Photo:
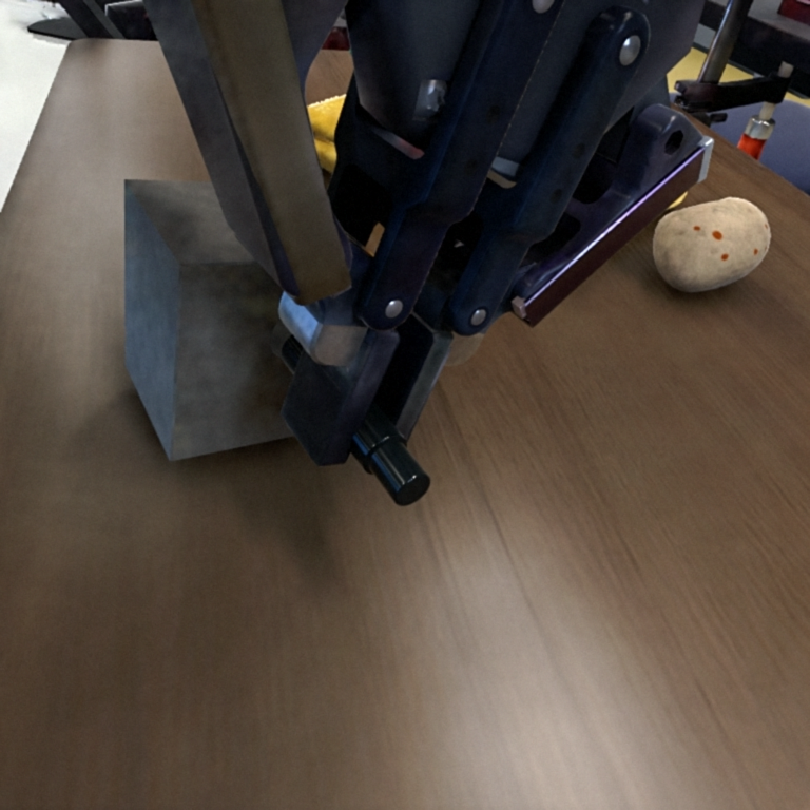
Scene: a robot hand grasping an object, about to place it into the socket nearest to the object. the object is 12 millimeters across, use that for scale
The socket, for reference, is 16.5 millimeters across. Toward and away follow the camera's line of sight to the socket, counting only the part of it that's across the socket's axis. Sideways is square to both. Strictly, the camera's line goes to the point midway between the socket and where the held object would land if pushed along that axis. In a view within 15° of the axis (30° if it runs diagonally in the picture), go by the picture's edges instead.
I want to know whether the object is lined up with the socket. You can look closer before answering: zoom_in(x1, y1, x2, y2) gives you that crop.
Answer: zoom_in(200, 270, 400, 470)
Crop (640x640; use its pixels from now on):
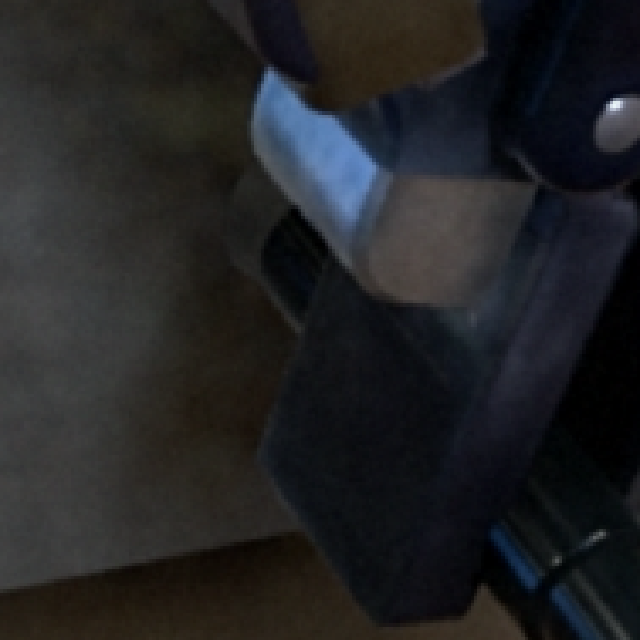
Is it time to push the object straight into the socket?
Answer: Yes. It's lined up and straight, so guide it straight in.
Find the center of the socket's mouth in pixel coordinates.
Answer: (314, 208)
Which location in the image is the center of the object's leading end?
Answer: (323, 247)
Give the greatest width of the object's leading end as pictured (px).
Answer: 142
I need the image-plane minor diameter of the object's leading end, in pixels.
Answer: 102
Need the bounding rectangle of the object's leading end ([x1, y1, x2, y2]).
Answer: [257, 187, 387, 305]
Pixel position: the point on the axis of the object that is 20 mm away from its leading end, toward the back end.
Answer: (435, 389)
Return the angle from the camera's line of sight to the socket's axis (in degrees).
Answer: 43
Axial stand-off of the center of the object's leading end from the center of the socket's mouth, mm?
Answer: 5.1 mm
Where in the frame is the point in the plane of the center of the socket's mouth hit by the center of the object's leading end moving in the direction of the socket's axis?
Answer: (298, 214)
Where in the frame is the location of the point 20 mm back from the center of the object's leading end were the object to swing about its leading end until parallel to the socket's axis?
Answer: (432, 390)
